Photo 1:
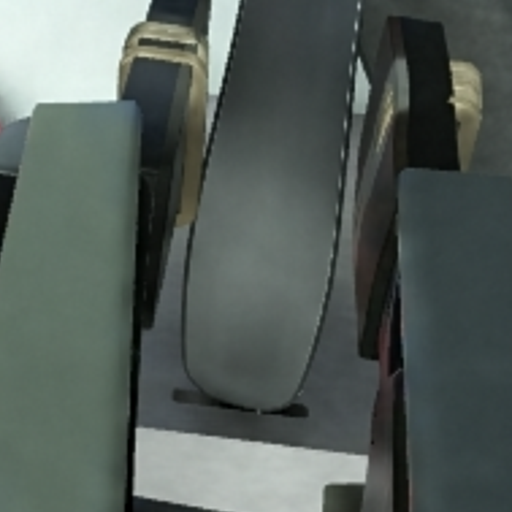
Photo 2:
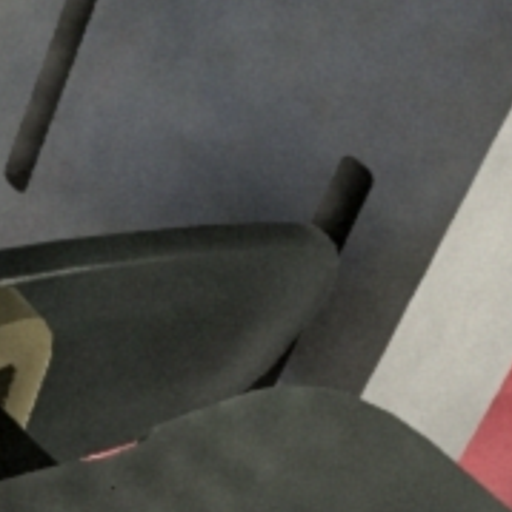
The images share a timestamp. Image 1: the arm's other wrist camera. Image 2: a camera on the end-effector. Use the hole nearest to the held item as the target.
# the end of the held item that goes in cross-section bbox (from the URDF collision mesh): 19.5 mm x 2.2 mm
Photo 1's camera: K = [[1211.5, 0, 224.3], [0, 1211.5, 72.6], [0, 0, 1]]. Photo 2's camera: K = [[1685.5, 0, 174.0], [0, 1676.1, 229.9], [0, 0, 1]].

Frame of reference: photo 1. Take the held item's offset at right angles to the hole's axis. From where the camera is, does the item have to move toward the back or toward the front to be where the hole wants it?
back
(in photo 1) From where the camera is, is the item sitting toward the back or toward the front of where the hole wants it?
front
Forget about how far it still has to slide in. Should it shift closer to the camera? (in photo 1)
No
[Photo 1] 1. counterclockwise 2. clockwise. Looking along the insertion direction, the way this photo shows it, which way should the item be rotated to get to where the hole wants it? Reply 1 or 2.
1
